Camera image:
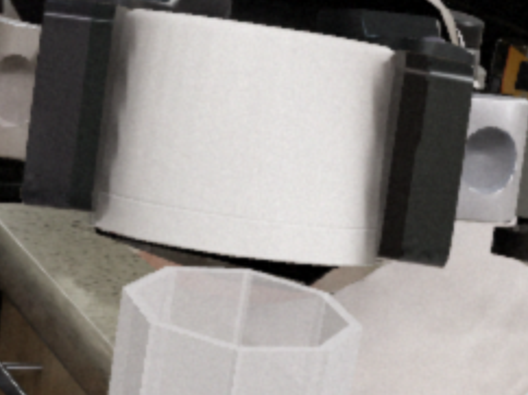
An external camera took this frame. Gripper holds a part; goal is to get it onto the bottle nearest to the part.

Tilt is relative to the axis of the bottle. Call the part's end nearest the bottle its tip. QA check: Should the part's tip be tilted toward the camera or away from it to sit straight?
The tip should be tilted 12° away from the camera.
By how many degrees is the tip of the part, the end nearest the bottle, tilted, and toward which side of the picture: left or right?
2° to the right
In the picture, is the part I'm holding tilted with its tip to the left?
No
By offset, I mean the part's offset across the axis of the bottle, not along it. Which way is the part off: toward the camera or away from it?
Toward the camera, 2 mm.
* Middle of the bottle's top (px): (243, 306)
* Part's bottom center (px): (236, 241)
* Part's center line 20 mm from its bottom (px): (259, 60)
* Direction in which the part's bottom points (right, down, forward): [-0.14, 0.98, 0.16]
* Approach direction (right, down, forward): [-0.19, 0.91, 0.35]
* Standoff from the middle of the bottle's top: 0.8 cm
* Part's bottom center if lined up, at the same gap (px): (254, 238)
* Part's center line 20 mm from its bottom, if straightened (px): (264, 64)
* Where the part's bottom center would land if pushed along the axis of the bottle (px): (225, 310)
